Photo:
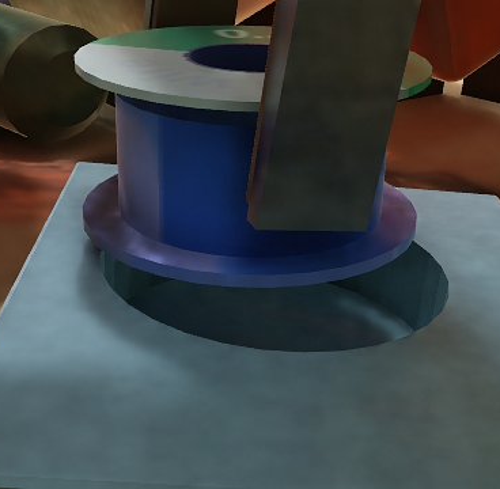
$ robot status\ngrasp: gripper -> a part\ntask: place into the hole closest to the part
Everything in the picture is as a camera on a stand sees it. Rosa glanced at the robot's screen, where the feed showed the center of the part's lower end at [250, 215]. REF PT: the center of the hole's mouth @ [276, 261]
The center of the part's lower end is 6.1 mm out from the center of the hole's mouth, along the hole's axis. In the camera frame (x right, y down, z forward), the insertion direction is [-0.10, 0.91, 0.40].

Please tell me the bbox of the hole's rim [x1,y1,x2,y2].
[99, 197, 448, 352]

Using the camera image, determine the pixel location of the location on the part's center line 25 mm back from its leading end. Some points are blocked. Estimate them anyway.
[254, 70]

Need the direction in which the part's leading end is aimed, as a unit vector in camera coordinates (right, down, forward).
[-0.04, 0.92, 0.40]

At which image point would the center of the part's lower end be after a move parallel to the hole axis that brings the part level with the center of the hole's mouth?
[247, 247]

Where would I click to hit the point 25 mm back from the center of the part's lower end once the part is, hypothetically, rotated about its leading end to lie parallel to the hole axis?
[263, 71]

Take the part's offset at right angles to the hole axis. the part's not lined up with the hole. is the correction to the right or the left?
to the right

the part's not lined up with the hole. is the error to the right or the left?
to the left

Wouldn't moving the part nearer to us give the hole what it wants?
Yes
